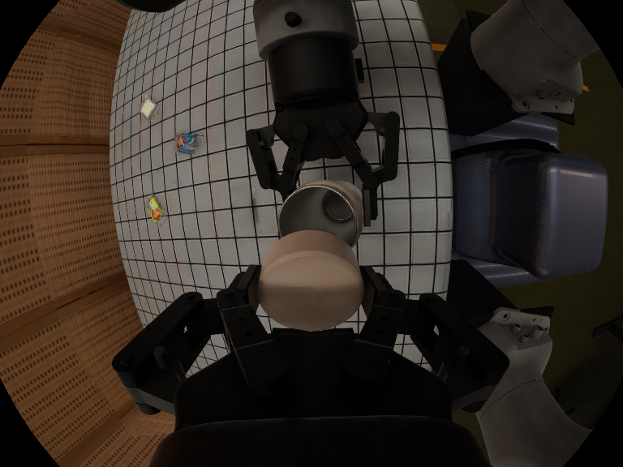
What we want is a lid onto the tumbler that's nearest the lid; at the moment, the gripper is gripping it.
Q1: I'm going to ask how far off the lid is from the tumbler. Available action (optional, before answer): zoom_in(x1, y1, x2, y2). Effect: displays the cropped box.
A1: zoom_in(180, 100, 460, 380)
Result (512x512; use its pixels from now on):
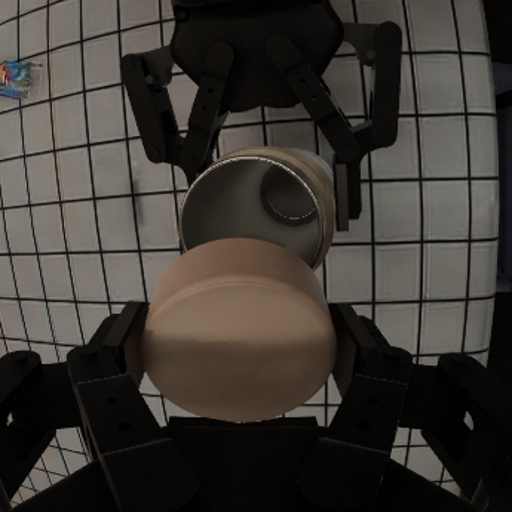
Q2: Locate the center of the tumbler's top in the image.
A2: [248, 230]
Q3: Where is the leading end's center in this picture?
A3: [238, 314]
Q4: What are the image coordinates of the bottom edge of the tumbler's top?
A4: [248, 301]
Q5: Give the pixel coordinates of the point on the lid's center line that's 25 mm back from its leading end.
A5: [239, 361]
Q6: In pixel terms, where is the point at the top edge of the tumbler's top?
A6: [248, 154]
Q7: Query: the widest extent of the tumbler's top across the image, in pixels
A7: 149 px
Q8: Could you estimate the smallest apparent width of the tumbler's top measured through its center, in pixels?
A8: 143 px
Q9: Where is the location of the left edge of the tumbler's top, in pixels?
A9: [177, 227]
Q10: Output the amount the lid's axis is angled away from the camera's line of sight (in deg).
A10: 37°
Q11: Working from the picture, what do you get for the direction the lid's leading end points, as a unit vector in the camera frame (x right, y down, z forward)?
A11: [-0.01, -0.47, 0.89]
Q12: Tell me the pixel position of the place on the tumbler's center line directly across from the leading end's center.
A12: [241, 236]
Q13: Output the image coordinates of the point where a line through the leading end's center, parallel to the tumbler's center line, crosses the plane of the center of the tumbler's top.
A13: [245, 303]
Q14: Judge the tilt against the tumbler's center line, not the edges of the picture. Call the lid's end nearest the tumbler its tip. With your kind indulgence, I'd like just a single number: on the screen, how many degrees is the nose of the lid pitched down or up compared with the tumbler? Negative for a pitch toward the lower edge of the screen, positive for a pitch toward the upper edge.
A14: +15°
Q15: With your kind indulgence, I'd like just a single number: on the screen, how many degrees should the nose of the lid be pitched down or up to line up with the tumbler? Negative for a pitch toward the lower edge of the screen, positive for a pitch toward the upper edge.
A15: -15°
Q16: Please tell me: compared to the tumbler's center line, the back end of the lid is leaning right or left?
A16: right
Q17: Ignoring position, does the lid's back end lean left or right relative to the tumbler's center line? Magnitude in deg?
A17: right, 13°
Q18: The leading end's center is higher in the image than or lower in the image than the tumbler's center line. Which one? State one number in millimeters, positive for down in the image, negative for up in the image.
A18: 29.3
